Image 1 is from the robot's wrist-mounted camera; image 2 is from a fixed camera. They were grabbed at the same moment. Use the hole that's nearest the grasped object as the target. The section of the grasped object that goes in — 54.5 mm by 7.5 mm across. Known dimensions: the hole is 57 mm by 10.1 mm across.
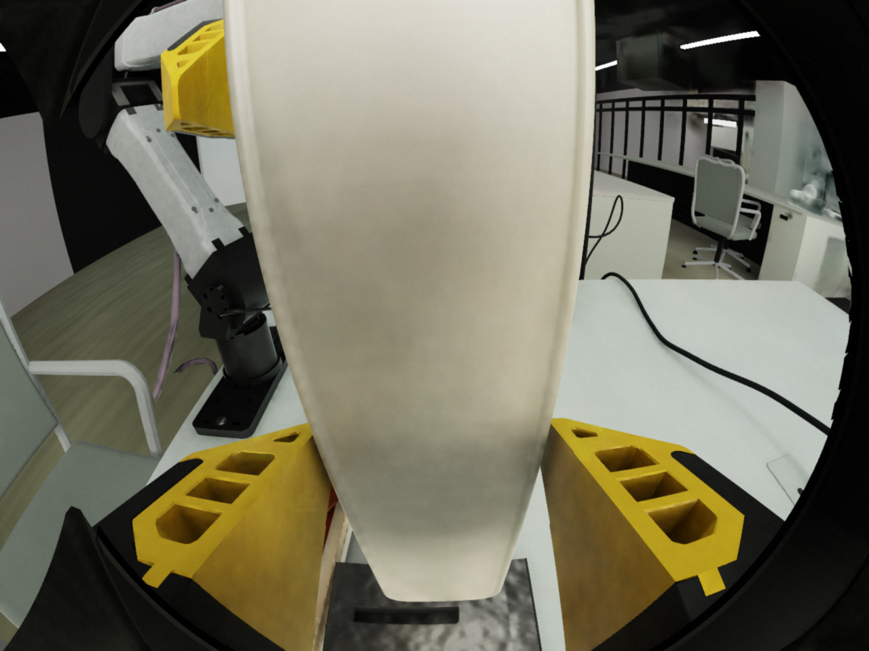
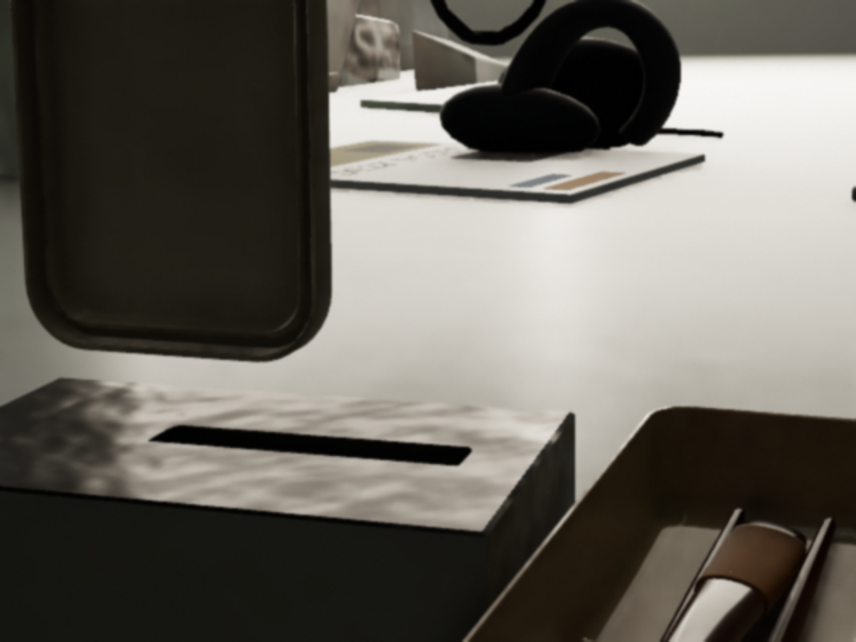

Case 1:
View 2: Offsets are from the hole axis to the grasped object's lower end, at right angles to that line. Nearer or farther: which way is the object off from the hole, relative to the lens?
Farther
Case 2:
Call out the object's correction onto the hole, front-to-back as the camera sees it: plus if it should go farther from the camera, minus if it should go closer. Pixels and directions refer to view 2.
-3 mm
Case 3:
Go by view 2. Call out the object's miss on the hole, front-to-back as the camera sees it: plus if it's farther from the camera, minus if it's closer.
+3 mm
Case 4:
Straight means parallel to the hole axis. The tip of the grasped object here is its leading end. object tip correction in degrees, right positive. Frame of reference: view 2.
2
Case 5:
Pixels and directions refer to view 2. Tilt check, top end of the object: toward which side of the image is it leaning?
Right
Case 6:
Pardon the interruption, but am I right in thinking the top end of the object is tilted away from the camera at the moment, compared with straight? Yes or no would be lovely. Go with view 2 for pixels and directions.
Yes
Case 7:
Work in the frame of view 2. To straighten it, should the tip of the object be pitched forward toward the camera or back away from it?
The tip should be pitched back away from the camera.
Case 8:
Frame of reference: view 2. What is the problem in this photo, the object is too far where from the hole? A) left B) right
A
